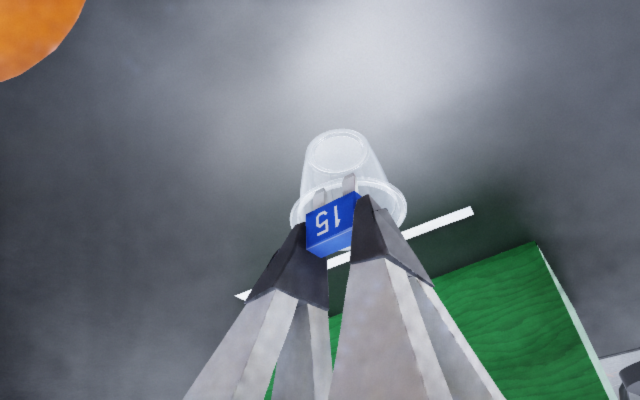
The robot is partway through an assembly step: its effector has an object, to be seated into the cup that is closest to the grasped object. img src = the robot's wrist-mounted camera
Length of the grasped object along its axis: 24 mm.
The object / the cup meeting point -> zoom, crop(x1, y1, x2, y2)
crop(150, 20, 470, 340)
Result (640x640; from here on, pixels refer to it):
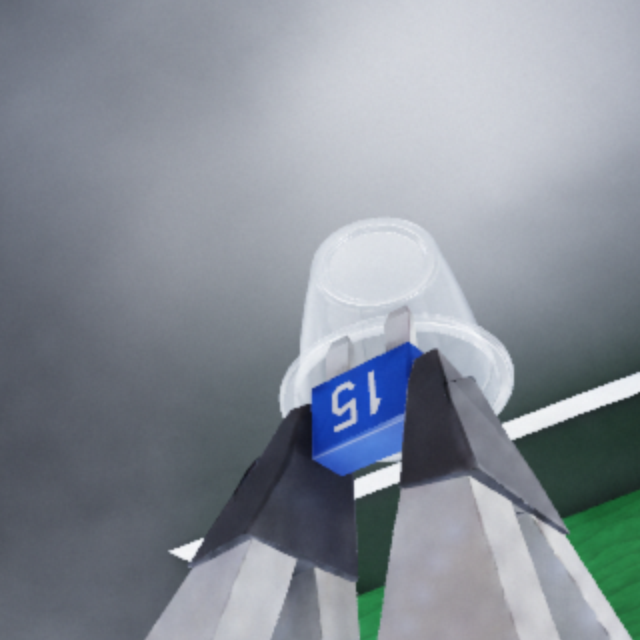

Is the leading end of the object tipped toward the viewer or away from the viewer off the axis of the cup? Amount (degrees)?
2 degrees toward

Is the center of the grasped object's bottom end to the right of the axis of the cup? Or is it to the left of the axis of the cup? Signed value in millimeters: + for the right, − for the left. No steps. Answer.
-3.1

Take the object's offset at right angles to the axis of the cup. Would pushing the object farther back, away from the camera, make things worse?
No

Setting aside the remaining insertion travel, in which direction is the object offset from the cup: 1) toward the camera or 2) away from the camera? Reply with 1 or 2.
1

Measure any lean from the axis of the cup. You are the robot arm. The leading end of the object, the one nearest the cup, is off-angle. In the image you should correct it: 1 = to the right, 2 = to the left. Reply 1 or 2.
2

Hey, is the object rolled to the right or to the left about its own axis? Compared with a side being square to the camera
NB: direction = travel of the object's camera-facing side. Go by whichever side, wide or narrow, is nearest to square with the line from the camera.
Left
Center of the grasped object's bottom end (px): x=368, y=324
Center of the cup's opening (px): x=397, y=398
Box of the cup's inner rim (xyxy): [297, 332, 497, 454]
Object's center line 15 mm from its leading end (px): x=373, y=399
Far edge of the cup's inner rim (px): x=405, y=453
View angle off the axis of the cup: 54 degrees
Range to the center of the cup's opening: 16.8 cm

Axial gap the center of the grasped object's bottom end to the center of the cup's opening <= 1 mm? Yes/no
Yes
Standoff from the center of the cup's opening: 0.6 mm
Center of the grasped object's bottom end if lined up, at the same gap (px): x=398, y=401
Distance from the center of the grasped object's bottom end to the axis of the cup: 23.0 mm
